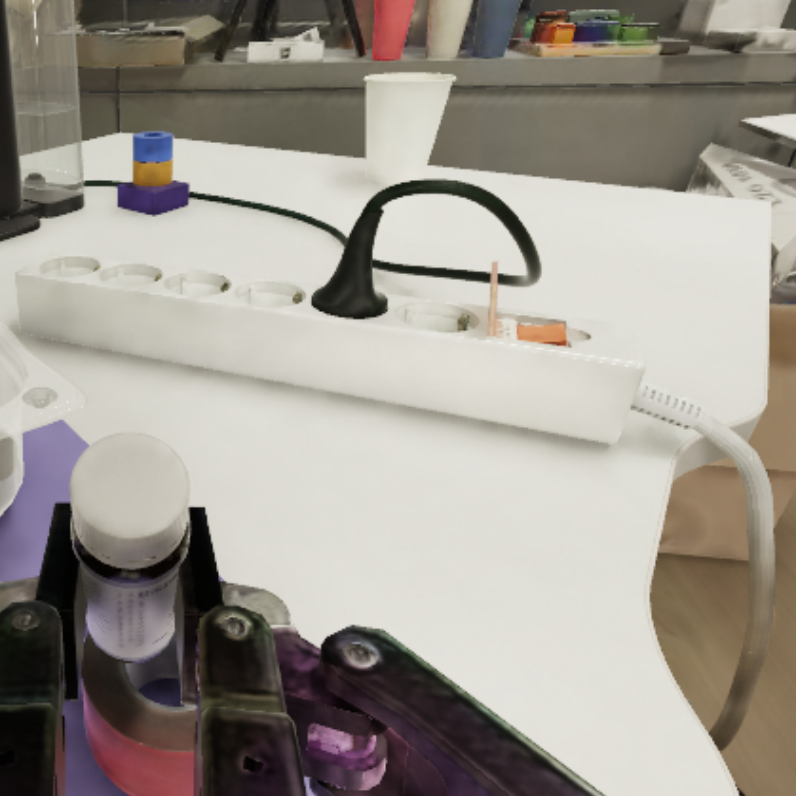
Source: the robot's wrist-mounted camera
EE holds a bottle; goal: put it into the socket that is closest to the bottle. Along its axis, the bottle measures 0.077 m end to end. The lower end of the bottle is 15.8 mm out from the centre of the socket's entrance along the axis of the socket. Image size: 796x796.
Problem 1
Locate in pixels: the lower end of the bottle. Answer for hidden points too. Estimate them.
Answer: [131, 618]
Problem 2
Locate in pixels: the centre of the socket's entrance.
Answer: [174, 661]
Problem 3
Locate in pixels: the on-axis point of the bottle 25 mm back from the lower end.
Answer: [130, 585]
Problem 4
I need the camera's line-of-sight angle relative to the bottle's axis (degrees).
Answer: 17
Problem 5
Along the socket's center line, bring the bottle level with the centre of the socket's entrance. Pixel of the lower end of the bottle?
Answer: [131, 658]
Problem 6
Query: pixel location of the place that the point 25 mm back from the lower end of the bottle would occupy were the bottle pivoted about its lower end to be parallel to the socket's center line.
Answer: [130, 546]
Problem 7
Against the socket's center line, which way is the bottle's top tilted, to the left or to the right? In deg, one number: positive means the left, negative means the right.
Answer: -1
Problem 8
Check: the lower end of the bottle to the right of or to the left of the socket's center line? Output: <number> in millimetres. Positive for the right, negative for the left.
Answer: -11.8
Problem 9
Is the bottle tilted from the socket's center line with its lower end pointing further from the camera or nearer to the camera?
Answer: Further
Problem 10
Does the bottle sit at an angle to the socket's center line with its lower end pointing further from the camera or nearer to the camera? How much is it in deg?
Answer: 25° further
